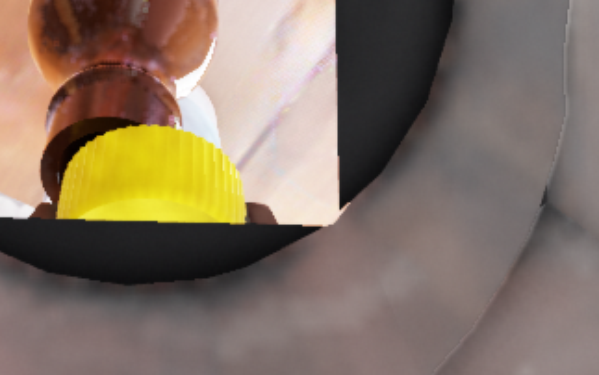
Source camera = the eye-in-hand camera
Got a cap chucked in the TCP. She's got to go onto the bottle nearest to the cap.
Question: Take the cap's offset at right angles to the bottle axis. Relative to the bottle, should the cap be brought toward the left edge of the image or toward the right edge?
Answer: It should be brought toward the left edge.

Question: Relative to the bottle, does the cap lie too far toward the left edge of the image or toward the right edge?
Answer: It lies too far toward the right edge.

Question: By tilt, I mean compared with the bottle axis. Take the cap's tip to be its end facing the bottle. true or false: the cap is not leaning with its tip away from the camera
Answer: true

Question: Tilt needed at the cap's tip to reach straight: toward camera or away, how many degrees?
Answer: Away, 6°

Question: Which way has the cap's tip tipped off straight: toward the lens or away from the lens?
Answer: Toward the lens, by 6°.
